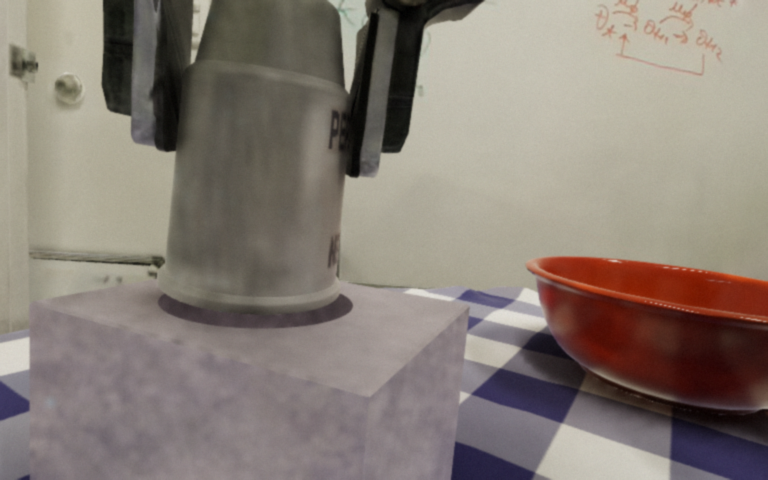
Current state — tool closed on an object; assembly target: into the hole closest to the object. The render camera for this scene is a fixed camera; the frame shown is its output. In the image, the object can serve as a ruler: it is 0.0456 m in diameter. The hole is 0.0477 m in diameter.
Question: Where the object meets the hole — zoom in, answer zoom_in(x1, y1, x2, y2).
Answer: zoom_in(80, 0, 540, 460)
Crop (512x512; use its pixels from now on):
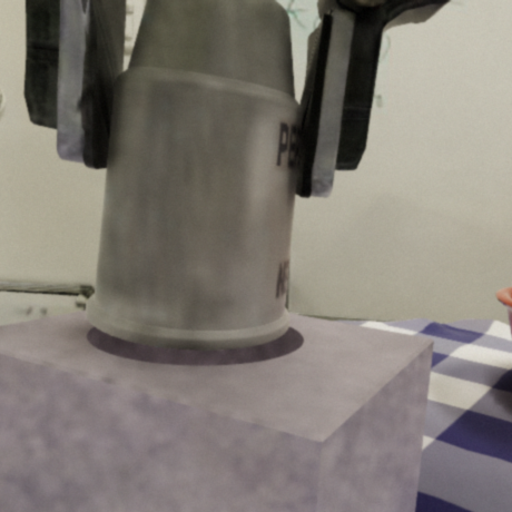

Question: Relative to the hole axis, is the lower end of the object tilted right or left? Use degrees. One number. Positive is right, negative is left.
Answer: -2.2

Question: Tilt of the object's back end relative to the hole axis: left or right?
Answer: Right

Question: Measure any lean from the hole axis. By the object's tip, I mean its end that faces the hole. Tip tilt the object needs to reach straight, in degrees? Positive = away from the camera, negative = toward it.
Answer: -4.7°

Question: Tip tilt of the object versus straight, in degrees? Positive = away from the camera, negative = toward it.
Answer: +4.7°

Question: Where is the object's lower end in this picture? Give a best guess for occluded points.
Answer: (192, 315)

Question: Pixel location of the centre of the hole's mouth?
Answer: (200, 333)

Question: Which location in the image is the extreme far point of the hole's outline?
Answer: (201, 311)

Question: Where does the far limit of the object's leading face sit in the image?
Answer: (194, 290)

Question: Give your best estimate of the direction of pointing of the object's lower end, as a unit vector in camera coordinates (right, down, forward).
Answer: [-0.14, 0.97, 0.19]

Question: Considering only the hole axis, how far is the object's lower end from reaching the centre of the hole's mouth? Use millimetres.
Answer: 3 mm

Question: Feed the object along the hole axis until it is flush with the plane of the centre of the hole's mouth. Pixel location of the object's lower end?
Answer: (191, 329)

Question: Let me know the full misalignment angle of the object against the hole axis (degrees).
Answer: 5.2
